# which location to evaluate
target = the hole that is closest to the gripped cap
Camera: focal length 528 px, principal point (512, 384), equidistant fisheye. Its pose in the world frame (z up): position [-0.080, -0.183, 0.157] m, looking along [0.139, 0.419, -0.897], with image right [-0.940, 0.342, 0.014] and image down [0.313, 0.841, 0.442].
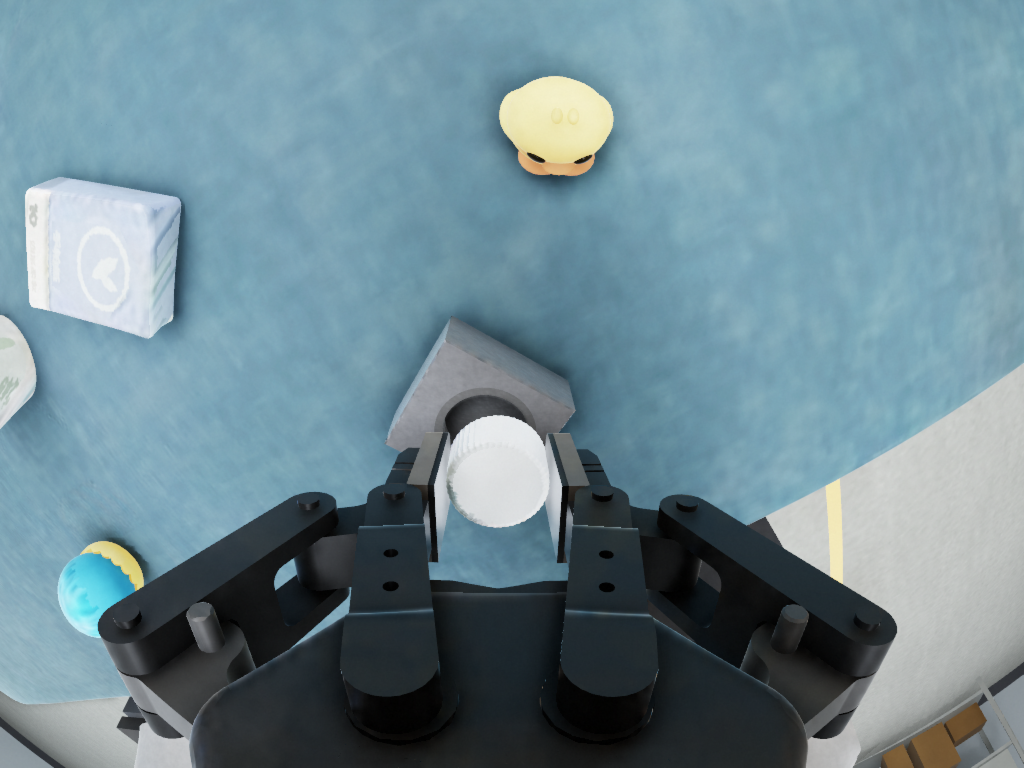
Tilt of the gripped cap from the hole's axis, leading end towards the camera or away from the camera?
Away
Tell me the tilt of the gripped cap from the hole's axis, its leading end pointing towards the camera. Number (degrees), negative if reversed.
-7
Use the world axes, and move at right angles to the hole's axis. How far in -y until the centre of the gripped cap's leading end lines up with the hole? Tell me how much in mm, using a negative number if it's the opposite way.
-4.3
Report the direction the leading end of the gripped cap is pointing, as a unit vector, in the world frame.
[0.05, 0.11, -0.99]
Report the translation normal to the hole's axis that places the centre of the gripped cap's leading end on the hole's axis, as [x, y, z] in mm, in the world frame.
[6.7, 4.3, 0.0]
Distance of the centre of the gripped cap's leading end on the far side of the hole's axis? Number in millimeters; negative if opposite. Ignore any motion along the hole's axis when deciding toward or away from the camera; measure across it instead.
-6.5
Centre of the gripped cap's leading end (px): (497, 459)
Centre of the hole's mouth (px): (485, 433)
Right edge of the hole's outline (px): (528, 434)
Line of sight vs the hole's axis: 32°
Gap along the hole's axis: 25.5 mm
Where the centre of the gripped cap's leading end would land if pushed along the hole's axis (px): (498, 417)
